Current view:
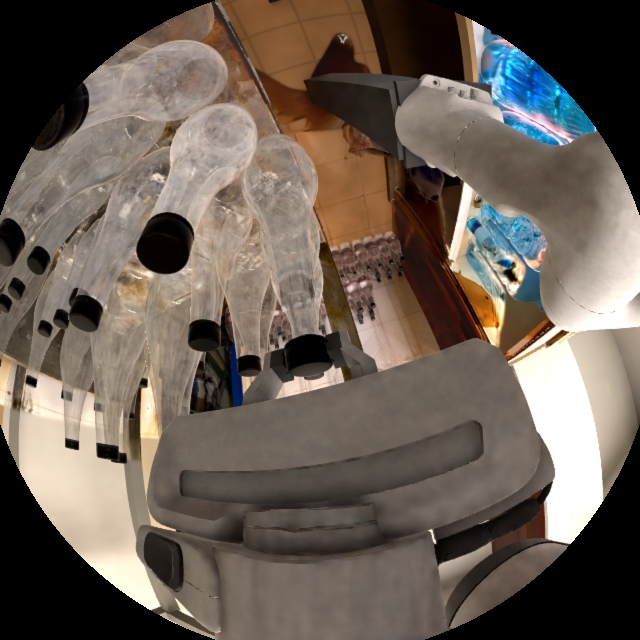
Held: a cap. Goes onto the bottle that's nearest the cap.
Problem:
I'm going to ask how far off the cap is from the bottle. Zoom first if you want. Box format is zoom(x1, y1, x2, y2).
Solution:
zoom(220, 270, 340, 390)
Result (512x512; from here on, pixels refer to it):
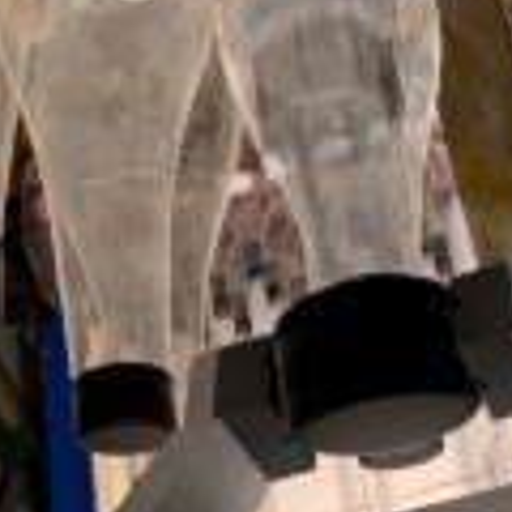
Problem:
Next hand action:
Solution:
Shift the cap 12 mm to the near side. Then push it straight on.
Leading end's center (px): [367, 320]
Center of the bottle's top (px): [332, 129]
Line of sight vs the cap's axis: 65°
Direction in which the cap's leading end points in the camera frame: [-0.19, -0.85, 0.50]
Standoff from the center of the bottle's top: 28 mm
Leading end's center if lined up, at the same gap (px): [361, 287]
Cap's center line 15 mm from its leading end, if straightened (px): [384, 409]
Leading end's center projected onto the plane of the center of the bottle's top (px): [340, 170]
